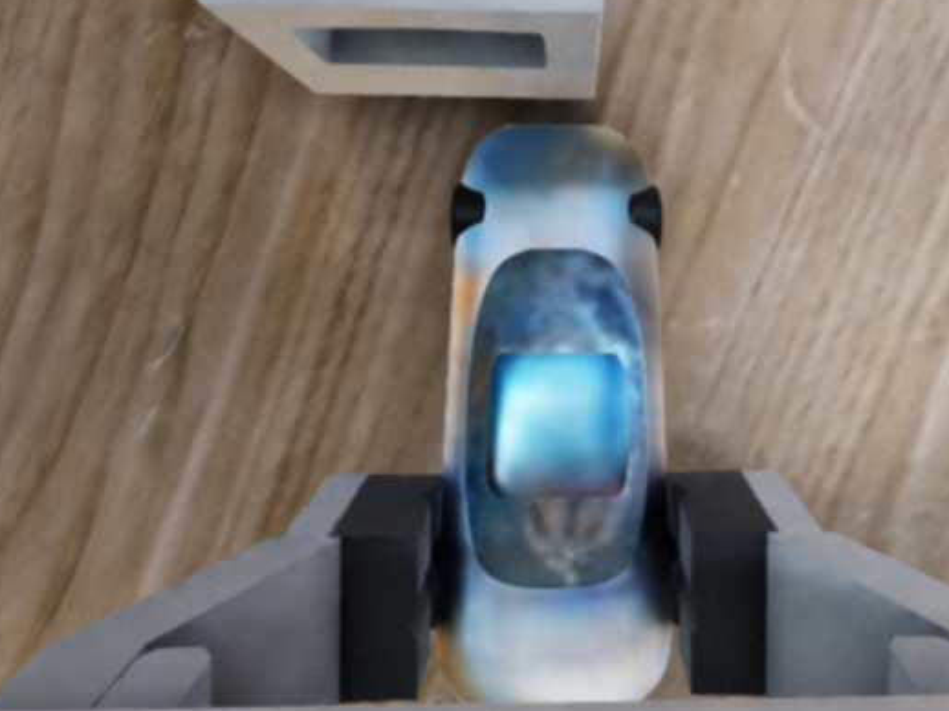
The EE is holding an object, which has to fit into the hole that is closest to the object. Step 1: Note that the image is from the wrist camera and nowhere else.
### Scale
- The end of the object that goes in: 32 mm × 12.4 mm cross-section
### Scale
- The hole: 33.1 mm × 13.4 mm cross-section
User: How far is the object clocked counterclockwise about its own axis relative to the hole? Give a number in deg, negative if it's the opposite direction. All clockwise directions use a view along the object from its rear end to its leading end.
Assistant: -3.0

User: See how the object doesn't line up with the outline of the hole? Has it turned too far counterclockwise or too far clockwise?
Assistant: clockwise

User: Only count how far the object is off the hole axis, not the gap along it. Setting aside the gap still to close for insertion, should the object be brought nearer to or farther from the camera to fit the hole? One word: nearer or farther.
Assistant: nearer

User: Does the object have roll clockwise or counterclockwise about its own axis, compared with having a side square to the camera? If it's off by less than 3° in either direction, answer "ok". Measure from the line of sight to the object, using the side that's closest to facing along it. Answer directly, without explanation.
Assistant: ok

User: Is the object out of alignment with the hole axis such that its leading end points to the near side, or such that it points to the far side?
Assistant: far side

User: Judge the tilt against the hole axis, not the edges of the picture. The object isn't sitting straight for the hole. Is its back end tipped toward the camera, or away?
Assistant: Toward
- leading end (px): (556, 125)
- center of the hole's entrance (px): (425, 48)
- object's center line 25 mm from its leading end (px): (556, 279)
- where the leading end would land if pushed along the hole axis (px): (557, 91)
